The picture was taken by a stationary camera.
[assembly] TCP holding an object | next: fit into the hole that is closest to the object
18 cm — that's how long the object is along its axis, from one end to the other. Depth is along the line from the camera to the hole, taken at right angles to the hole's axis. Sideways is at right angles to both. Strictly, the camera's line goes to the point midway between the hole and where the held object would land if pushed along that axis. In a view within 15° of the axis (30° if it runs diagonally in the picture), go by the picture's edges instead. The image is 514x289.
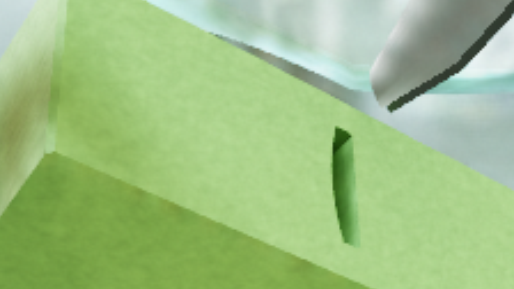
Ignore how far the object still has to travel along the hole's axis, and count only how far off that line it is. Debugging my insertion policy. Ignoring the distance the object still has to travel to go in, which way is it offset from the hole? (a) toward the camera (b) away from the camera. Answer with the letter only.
a

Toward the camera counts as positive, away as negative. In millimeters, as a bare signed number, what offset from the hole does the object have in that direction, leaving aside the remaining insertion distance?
5

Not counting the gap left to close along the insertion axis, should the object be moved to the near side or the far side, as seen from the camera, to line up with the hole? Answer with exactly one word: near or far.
far

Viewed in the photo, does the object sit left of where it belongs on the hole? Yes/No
Yes

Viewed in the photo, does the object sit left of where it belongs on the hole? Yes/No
Yes

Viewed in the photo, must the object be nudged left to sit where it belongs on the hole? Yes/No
No

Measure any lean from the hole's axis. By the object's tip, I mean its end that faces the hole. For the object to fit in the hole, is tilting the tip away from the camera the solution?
Yes
